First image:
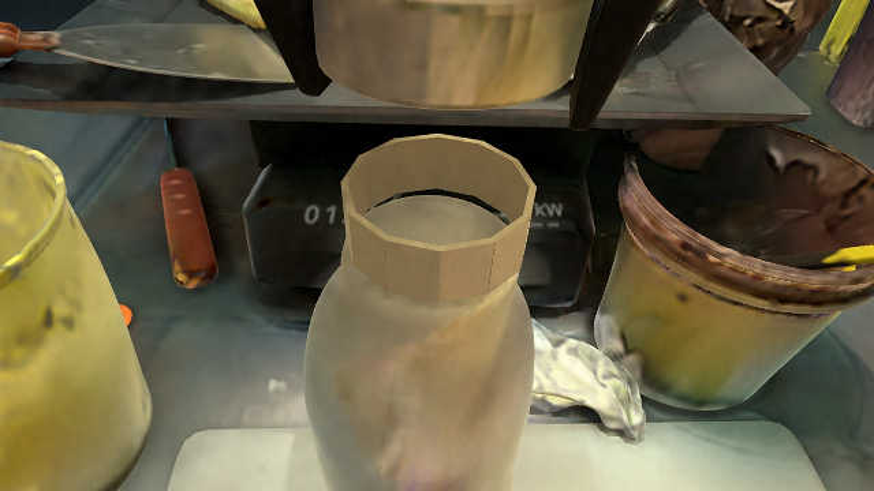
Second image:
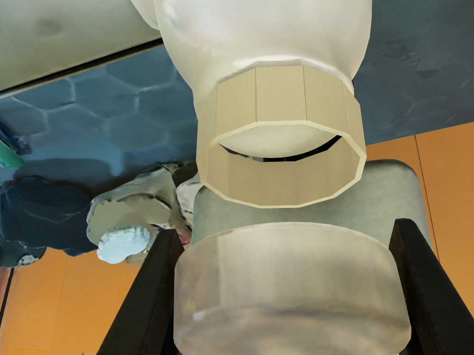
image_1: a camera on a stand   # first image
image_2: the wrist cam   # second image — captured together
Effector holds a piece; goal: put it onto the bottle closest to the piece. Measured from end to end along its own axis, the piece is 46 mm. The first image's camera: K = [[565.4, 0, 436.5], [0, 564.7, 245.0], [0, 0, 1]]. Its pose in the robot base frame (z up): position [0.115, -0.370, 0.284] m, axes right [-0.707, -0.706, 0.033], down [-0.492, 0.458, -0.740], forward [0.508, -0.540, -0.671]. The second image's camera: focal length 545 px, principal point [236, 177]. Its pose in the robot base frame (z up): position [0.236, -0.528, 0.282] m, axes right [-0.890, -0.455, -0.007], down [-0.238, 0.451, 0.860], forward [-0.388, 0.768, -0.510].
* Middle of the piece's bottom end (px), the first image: [446, 61]
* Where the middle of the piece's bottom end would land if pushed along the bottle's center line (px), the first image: [441, 177]
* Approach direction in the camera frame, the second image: [0.01, -0.86, 0.51]

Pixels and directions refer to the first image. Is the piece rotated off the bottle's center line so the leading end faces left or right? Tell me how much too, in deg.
Right, 1 degree

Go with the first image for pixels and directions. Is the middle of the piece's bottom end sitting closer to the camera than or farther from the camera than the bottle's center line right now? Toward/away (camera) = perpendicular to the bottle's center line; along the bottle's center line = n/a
Farther

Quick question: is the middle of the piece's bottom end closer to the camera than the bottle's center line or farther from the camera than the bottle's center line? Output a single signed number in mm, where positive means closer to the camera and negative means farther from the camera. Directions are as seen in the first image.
-2.7
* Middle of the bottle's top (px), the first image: [439, 184]
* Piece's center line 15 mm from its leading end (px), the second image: [285, 341]

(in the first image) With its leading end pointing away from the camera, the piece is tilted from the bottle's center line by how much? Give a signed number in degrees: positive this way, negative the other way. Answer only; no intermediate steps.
-1
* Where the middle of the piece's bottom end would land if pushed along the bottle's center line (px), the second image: [279, 163]
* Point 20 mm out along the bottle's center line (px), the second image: [283, 250]
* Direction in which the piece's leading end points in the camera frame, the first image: [-0.02, 0.75, 0.66]
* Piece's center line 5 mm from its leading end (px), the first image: [447, 32]
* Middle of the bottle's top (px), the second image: [280, 170]
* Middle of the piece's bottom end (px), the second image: [283, 266]
